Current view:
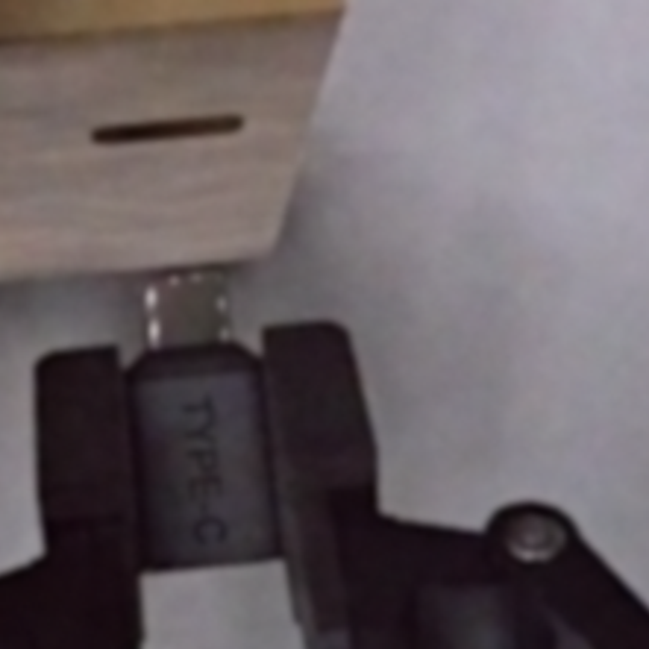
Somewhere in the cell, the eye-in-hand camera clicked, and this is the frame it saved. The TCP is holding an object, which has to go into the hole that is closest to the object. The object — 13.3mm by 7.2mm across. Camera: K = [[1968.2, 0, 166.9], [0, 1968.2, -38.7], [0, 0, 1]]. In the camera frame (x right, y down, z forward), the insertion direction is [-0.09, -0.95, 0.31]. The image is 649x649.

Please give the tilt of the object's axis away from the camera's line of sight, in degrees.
78.7
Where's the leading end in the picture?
(182, 277)
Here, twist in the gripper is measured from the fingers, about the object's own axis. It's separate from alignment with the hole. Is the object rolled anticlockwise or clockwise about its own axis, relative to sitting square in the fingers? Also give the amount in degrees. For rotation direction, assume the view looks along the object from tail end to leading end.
0.2° anticlockwise
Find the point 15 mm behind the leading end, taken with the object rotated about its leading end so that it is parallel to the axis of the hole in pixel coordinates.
(197, 442)
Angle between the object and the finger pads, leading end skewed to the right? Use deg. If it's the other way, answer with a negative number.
-0.1
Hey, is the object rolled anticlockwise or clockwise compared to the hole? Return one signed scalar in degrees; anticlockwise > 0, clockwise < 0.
0.0
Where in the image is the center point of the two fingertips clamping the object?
(196, 416)
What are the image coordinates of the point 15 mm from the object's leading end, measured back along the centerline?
(199, 441)
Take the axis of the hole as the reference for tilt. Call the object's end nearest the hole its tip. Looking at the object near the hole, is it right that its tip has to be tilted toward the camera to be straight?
Yes
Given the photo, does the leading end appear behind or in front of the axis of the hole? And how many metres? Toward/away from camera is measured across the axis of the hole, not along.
0.002 m behind
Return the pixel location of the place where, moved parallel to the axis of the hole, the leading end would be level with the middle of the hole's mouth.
(169, 135)
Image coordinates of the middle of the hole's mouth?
(167, 130)
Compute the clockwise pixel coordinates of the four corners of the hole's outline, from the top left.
(88, 127), (245, 112), (242, 133), (92, 147)
